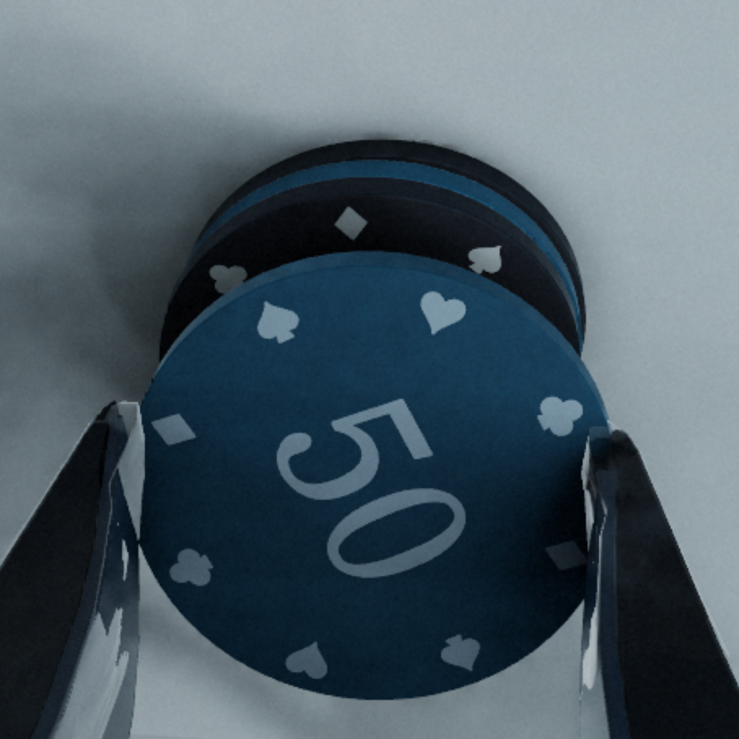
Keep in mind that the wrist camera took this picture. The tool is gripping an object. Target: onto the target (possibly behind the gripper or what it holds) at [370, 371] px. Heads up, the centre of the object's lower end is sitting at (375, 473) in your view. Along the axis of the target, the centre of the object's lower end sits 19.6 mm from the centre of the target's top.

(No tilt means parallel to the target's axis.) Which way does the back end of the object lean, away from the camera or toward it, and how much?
Toward the camera, 12 degrees.
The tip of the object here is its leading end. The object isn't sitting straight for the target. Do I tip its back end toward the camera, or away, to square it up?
Away
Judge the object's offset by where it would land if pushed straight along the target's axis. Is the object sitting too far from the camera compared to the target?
No
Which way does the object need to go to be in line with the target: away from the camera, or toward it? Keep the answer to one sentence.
It needs to go away from the camera.
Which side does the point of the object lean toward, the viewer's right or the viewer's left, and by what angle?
The viewer's right, 3°
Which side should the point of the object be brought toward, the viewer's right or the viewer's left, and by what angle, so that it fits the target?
The viewer's left, 3°
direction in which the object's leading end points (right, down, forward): [0.02, -0.31, 0.95]
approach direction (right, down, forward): [-0.02, -0.51, 0.86]
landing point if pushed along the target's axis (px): (381, 324)
